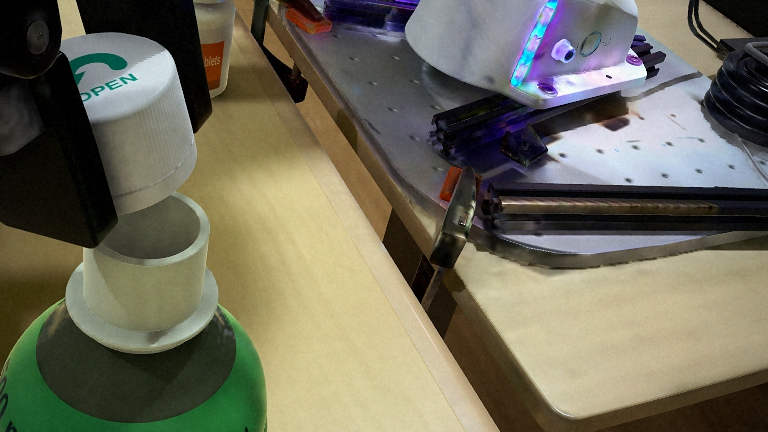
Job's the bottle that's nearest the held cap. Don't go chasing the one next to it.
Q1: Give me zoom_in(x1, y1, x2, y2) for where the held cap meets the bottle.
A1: zoom_in(0, 70, 330, 400)
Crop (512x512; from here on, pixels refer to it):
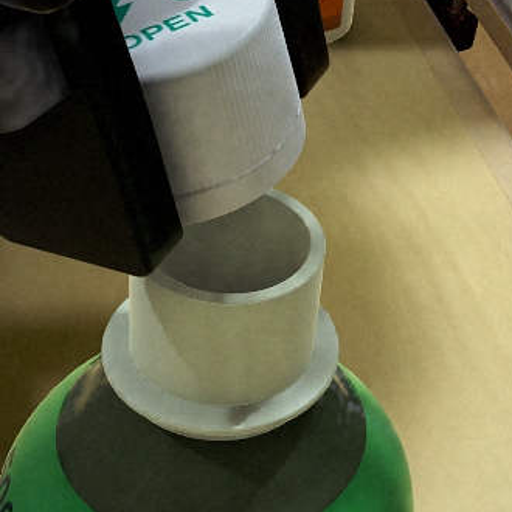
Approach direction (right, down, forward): [-0.22, 0.76, 0.62]
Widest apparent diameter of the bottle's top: 197 px
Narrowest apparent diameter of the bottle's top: 124 px
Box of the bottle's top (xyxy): [129, 178, 325, 303]
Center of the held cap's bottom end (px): (182, 145)
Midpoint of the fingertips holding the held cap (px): (179, 152)
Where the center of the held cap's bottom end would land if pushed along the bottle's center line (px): (180, 232)
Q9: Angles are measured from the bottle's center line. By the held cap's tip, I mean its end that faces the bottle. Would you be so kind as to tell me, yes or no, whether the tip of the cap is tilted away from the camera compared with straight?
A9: Yes
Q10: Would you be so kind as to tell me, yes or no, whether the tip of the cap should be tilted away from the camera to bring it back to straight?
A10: No
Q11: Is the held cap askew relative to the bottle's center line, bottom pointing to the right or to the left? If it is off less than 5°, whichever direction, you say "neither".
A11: Right
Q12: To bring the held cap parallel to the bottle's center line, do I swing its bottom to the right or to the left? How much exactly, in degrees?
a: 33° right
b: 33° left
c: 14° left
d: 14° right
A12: c
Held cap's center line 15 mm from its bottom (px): (152, 47)
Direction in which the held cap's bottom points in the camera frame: [0.01, 0.73, 0.69]
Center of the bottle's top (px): (229, 238)
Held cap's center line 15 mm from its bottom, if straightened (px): (184, 44)
